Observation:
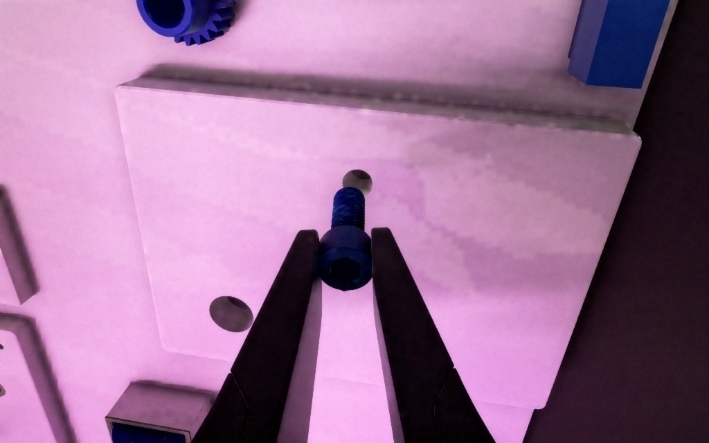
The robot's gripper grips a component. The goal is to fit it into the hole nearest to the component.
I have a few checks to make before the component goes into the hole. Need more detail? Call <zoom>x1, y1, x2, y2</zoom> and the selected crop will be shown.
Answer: <zoom>240, 110, 410, 280</zoom>
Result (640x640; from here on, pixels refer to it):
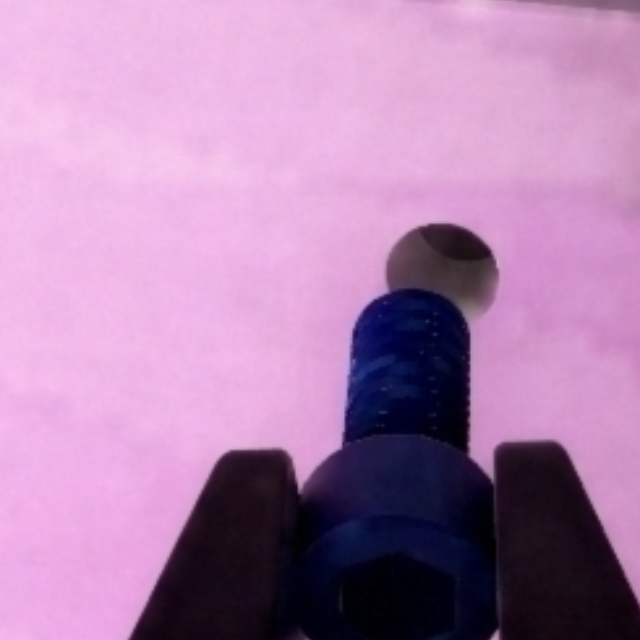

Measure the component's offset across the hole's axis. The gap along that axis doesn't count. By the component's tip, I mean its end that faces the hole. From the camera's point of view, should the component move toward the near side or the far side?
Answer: Toward the far side.

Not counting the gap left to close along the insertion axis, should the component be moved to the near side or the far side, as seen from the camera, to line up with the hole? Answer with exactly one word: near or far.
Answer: far

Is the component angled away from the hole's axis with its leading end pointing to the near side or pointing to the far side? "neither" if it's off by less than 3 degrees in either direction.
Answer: Near side

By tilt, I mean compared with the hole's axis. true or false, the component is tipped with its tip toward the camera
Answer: true
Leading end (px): (411, 333)
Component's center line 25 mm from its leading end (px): (395, 562)
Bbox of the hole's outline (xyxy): [387, 224, 498, 327]
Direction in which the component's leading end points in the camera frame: [0.03, -0.58, 0.81]
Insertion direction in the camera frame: [0.15, -0.47, 0.87]
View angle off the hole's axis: 25 degrees
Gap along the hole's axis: 16.9 mm
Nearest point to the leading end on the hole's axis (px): (409, 370)
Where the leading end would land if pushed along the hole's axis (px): (445, 243)
